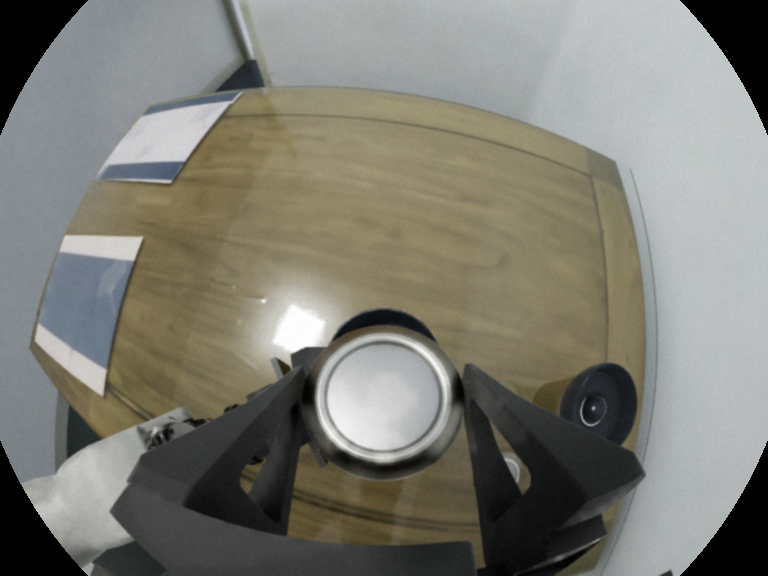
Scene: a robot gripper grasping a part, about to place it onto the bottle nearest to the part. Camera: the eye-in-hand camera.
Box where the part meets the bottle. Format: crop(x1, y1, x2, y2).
crop(240, 220, 520, 500)
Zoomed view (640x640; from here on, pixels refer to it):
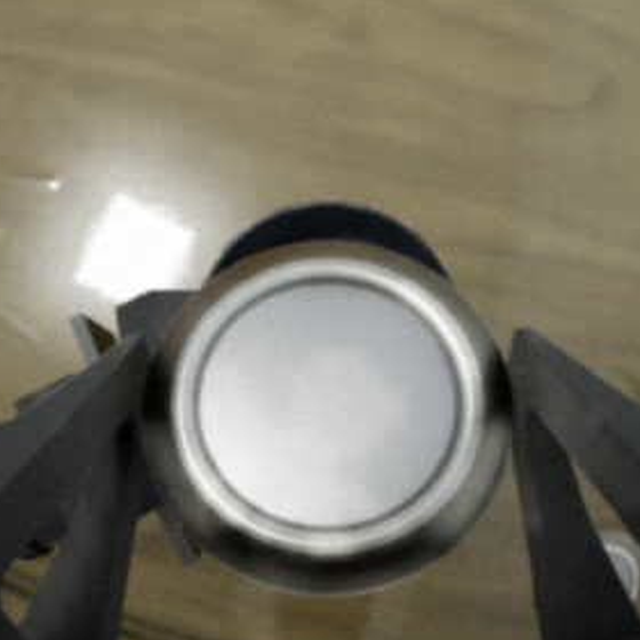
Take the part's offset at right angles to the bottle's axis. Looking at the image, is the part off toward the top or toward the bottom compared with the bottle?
It's off toward the bottom of the image.
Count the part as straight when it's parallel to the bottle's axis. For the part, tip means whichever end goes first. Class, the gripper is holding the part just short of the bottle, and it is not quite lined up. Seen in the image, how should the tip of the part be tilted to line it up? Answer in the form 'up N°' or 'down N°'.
up 16.5°
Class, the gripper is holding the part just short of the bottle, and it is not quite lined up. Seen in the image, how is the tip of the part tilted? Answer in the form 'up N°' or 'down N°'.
down 16.5°
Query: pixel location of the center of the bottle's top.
(327, 332)
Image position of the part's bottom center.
(327, 415)
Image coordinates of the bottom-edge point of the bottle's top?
(327, 469)
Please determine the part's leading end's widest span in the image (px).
360 px
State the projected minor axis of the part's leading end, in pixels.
340 px
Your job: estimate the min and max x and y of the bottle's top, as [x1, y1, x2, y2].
[193, 200, 463, 467]
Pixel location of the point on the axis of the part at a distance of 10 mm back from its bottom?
(327, 402)
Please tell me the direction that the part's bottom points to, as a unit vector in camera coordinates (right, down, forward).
[0.00, 0.58, 0.82]
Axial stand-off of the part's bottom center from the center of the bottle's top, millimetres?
Unclear when looking along the axis: probably 17 to 33 mm. A look from the side would help.
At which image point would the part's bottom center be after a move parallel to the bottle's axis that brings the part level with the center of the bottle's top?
(329, 407)
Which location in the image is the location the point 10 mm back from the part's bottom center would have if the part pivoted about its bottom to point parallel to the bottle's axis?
(326, 420)
